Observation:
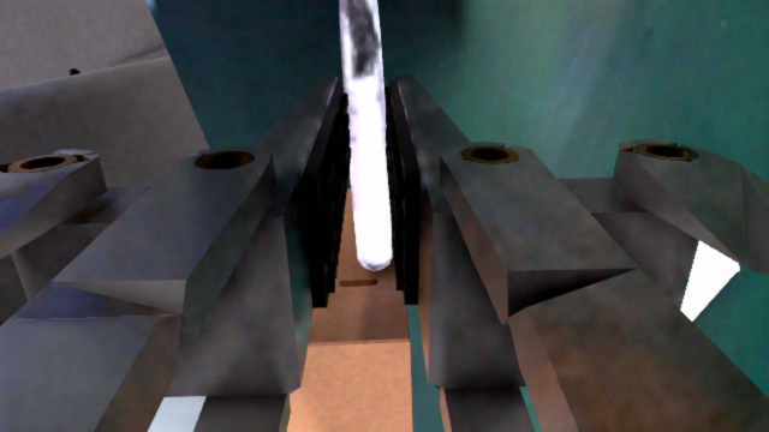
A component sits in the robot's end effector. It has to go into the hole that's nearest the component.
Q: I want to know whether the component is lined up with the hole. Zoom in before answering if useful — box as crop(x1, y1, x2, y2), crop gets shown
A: crop(290, 160, 440, 310)
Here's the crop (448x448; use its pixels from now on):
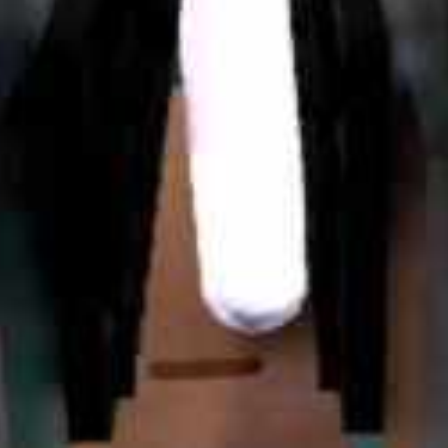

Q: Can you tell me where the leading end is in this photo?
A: (256, 324)

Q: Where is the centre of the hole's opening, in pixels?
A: (205, 368)

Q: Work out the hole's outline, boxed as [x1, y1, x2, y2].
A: [148, 356, 262, 379]

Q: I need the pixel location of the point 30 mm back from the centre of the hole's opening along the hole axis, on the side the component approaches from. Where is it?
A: (184, 81)

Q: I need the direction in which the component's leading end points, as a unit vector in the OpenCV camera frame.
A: [0.04, 0.84, 0.54]

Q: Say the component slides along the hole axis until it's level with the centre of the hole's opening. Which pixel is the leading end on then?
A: (257, 338)

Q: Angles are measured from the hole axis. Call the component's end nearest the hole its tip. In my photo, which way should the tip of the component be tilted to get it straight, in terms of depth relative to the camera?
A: Toward the camera

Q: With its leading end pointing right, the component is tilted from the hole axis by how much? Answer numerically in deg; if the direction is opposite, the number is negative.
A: 1

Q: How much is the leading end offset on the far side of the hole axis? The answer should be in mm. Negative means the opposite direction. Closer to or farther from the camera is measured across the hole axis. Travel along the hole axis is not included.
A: 5.7

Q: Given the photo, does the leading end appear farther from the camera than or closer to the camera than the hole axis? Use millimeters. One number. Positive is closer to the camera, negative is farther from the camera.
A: -5.7

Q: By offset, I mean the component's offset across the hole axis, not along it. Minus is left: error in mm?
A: 5.4 mm

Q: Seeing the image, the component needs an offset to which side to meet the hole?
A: The left

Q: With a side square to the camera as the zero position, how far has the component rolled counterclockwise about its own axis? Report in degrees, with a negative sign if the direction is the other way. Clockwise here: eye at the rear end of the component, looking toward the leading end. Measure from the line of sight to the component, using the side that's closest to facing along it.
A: 0

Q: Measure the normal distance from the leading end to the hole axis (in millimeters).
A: 7.9
